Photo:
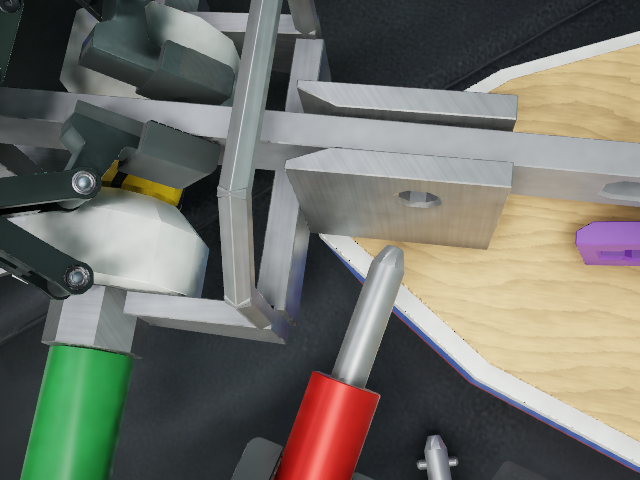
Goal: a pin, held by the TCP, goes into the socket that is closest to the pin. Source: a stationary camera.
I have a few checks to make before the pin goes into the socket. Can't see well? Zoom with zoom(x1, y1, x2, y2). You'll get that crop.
zoom(320, 180, 560, 420)
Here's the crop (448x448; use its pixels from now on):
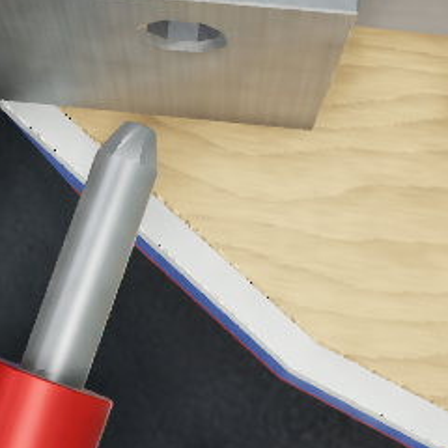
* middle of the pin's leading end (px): (140, 126)
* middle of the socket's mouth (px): (182, 35)
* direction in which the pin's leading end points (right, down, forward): [0.34, -0.93, 0.12]

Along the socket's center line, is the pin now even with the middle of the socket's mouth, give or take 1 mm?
no
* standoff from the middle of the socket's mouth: 0.011 m
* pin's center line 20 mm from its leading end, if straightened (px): (122, 283)
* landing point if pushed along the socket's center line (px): (150, 40)

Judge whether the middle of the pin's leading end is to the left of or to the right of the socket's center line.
left

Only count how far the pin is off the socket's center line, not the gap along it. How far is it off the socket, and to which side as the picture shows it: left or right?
4 mm to the left

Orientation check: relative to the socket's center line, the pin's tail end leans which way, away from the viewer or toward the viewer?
away

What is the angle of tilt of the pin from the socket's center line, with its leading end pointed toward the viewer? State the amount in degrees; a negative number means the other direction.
6

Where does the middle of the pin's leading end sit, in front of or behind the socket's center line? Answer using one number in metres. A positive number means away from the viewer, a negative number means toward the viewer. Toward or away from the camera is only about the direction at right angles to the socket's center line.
0.003

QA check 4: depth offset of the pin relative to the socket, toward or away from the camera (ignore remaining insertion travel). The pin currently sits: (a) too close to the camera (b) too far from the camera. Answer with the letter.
b
